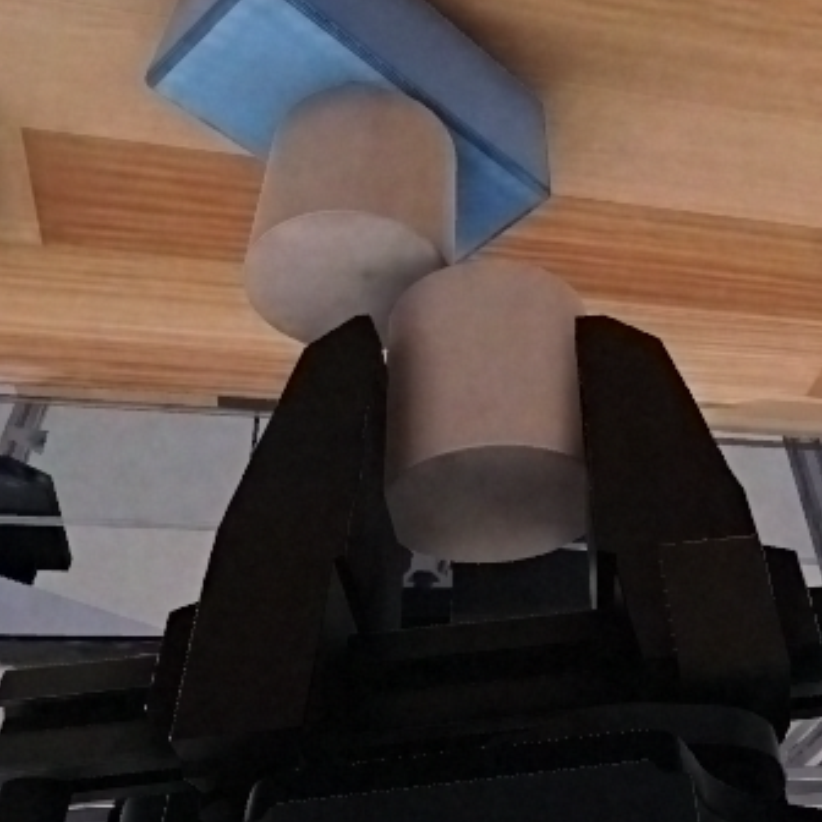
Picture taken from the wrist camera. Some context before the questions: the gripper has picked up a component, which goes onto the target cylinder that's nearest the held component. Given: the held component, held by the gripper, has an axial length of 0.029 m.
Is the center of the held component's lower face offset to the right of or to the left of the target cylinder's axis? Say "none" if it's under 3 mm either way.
right
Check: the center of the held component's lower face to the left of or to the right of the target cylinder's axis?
right
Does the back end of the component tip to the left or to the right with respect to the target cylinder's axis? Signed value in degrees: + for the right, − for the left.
0
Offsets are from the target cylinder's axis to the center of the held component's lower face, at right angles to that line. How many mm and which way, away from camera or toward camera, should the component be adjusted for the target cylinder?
4.3 mm toward the camera.
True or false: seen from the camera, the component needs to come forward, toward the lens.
True
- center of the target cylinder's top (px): (350, 288)
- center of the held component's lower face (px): (489, 325)
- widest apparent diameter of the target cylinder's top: 213 px
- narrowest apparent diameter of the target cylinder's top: 141 px
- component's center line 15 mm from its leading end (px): (491, 412)
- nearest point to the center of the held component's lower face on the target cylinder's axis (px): (348, 301)
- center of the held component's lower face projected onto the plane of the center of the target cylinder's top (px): (489, 313)
